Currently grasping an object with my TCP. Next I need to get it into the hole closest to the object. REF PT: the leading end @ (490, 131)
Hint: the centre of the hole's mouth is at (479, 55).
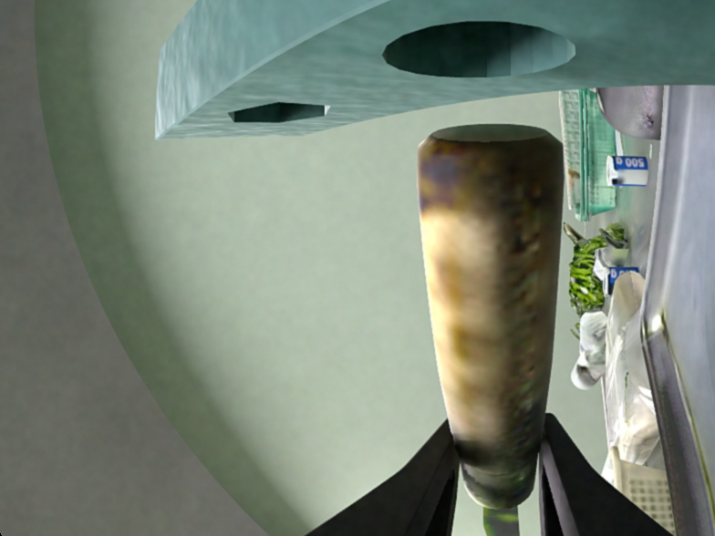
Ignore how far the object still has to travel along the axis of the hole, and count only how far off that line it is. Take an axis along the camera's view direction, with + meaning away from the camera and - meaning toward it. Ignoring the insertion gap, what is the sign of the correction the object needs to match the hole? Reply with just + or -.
-
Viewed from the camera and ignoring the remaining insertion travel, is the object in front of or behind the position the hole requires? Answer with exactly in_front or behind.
behind
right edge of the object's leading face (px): (559, 131)
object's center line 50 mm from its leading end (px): (494, 360)
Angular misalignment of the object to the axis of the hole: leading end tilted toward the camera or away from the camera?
toward
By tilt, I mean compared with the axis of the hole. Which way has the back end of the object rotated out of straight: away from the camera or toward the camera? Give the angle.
Away from the camera, 15°
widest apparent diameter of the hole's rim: 192 px
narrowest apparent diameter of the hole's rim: 56 px
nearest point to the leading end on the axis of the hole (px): (480, 129)
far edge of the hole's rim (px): (480, 77)
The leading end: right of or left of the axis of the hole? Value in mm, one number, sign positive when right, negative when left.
+2
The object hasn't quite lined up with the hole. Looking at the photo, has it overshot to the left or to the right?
It has overshot to the right.
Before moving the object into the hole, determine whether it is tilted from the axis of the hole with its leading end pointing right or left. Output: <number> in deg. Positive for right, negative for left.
0
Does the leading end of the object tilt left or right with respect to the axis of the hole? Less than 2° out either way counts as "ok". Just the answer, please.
ok
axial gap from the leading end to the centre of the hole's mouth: 13 mm
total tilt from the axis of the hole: 15°
